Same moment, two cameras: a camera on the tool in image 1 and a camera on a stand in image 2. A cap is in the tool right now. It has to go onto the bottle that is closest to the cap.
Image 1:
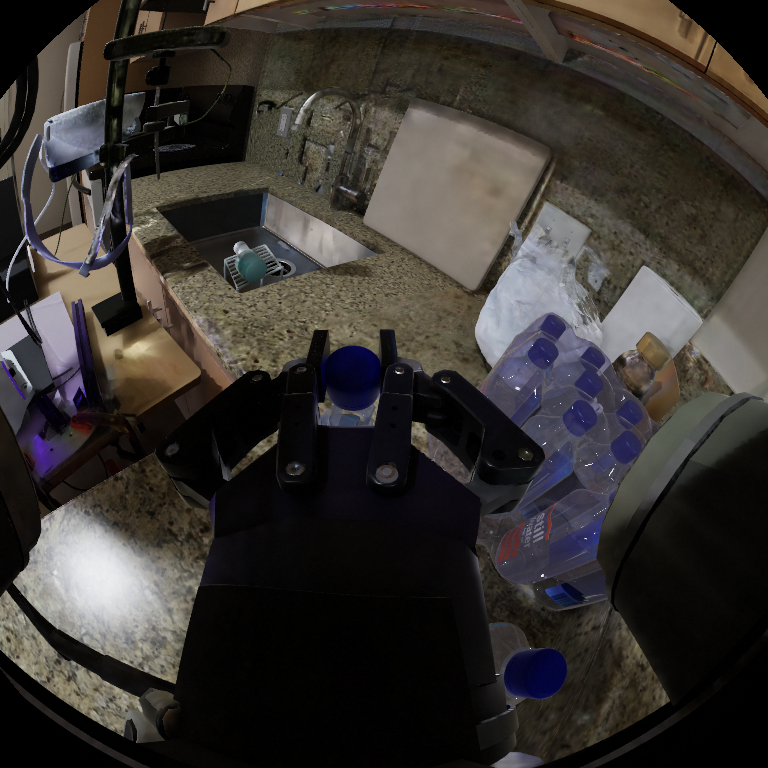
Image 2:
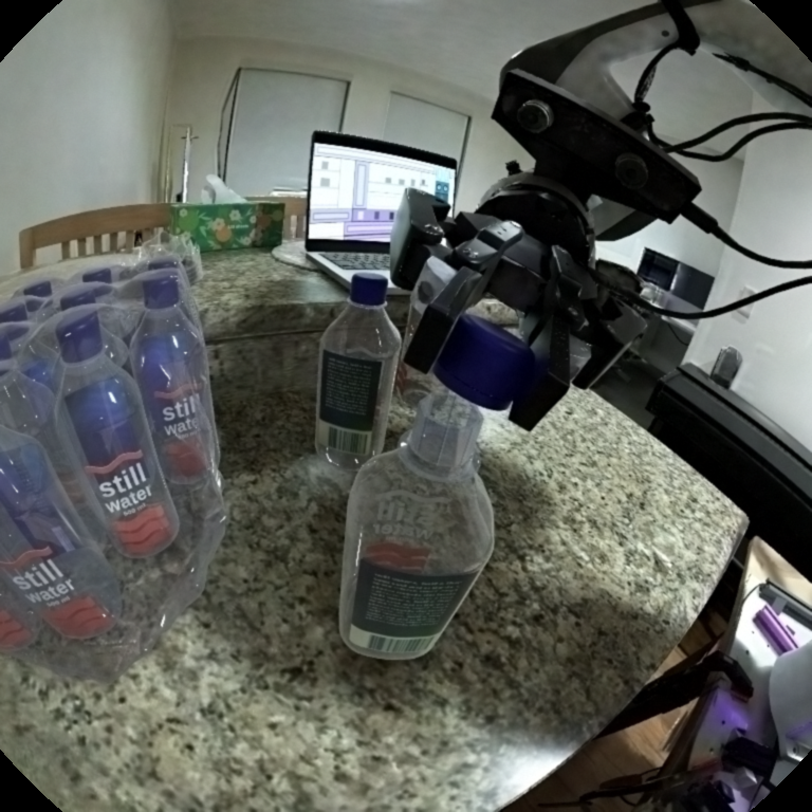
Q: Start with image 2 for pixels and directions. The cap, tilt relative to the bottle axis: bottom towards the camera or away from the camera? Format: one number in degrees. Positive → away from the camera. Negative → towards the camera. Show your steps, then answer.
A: If it were straight, the cap would be seen about 64° from end-on
It's seen about 73° from end-on
Its top leans 73 - 64 = 9° away from the camera, so its bottom points towards the camera
Final answer: -9

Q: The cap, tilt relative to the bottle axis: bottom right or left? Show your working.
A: Bottom at (470, 385)
20 mm back along its center line: (499, 333)
If it were straight, that would be at (485, 330)
The difference has a component of 13.9 px right
At about 3.18 px/mm, that's 13.9 / 3.18 = 4.4 mm
Its top leans asin(4.4 / 20) = 13° that way, so its bottom points left
Final answer: Left

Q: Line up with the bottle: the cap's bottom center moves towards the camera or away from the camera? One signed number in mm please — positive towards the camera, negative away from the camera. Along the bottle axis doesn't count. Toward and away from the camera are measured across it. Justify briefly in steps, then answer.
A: Image 2: bottom at (470, 385), bottle at (451, 409)
Image 1: bottom at (353, 387), bottle at (355, 404)
Let g be the gap along the axis, d the offset away from image 2's camera, and s the offset to the right in image 2
s ≈ 3.9 mm
In image 2 it looks 9.5 mm out along the axis: 0.86 g + 0.51 d - 0.01 s = 9.5
In image 1 it looks 8.4 mm out along the axis: 0.64 g - 0.74 d - 0.21 s = 8.4
Solving: g = 12.2 mm, d = -1.9 mm
Final answer: -1.9

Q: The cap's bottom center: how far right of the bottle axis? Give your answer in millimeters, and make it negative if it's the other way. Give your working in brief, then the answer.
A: Bottom at (470, 385), bottle at (451, 409)
Gap along the axis ≈ 12.2 mm
Pushed straight on, it lands at (461, 415)
Its miss has a component of 11.0 px right
Scale that way ≈ 2.84 px/mm
Offset = 11.0 / 2.84 = 3.9 mm
Final answer: 3.9
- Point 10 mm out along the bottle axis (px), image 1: (359, 393)
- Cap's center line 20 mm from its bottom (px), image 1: (352, 365)
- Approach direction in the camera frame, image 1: [-0.28, 0.65, 0.71]
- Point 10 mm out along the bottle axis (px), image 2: (458, 385)
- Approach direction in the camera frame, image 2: [-0.17, 0.83, 0.53]
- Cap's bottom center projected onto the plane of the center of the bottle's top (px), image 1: (348, 401)
